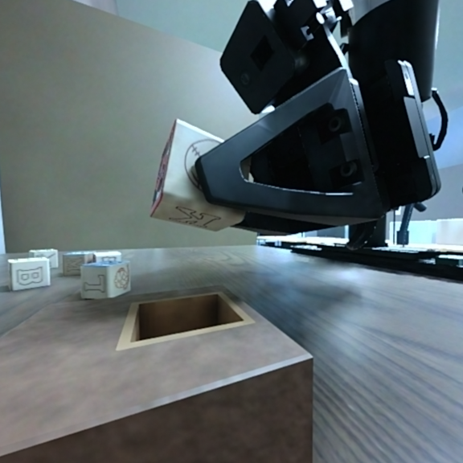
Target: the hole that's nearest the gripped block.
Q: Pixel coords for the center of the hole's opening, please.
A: (186, 311)

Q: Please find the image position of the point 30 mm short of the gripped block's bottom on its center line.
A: (204, 153)

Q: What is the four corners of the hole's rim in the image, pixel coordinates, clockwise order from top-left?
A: (138, 304), (217, 293), (244, 320), (129, 342)

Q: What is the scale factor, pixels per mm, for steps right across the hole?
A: 2.9

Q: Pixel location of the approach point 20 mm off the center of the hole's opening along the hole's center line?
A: (185, 255)

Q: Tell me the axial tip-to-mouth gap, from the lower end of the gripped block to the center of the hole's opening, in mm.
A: 33.2 mm

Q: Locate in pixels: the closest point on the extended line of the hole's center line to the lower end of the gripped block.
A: (184, 218)

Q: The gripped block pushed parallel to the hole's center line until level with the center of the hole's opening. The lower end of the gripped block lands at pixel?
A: (194, 301)

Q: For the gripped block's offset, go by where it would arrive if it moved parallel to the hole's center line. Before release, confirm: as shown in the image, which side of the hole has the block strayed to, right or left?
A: Right

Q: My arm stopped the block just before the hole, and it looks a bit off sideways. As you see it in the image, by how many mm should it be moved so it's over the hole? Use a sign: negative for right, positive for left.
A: +3.3 mm

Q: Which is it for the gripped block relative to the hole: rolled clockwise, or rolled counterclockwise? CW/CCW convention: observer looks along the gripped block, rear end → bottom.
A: counterclockwise

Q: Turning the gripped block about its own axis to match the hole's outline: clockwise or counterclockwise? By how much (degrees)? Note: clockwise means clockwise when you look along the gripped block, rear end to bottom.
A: clockwise, 6.9°

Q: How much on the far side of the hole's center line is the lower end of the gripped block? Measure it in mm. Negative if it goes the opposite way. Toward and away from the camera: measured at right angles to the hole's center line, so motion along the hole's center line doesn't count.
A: 9.8

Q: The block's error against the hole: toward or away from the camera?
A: Away

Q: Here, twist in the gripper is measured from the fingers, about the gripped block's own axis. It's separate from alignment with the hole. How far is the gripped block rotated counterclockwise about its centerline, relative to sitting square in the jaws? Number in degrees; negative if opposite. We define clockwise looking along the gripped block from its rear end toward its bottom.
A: -1.6

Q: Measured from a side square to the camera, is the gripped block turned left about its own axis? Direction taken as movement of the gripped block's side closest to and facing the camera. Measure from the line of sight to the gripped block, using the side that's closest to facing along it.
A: no

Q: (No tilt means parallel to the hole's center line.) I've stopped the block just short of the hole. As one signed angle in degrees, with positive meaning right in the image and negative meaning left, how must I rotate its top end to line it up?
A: -9.3°

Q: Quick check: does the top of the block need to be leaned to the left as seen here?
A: Yes.

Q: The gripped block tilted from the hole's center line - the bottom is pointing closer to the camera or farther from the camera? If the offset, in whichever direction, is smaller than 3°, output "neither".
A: closer

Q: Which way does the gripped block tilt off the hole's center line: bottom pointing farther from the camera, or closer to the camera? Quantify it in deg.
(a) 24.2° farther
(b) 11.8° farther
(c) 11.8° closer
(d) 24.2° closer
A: c

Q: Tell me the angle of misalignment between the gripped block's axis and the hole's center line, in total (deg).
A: 14.9°
